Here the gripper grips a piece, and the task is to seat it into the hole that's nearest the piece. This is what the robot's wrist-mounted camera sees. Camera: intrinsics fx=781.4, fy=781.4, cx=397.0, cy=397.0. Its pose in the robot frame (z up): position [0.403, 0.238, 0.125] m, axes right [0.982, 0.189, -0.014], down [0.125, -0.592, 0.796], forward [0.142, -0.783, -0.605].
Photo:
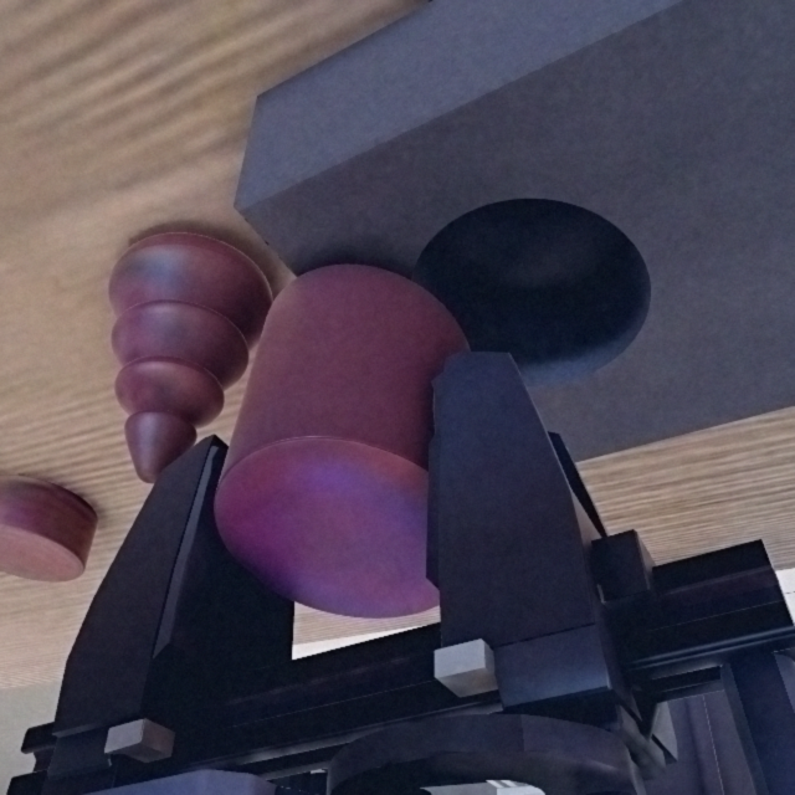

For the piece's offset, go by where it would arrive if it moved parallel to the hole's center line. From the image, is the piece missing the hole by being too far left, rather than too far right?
Yes
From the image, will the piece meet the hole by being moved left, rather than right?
No
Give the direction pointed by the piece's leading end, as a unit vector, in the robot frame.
[0.05, -0.17, -0.98]
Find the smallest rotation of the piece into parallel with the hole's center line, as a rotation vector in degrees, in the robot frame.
[10, 3, 0]
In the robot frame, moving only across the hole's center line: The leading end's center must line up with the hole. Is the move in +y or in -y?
+y
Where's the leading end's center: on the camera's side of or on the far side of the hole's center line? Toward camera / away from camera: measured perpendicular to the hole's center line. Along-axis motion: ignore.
Far side
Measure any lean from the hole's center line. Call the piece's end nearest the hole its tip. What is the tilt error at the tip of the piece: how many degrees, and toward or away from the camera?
10° away from the camera
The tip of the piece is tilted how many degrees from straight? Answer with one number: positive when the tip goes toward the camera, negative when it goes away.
-10°
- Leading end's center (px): (369, 360)
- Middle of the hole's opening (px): (529, 304)
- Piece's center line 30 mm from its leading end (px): (358, 488)
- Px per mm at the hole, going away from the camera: 4.1
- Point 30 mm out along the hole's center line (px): (547, 451)
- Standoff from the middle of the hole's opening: 5.0 mm
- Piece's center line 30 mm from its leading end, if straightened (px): (362, 509)
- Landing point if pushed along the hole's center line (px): (370, 338)
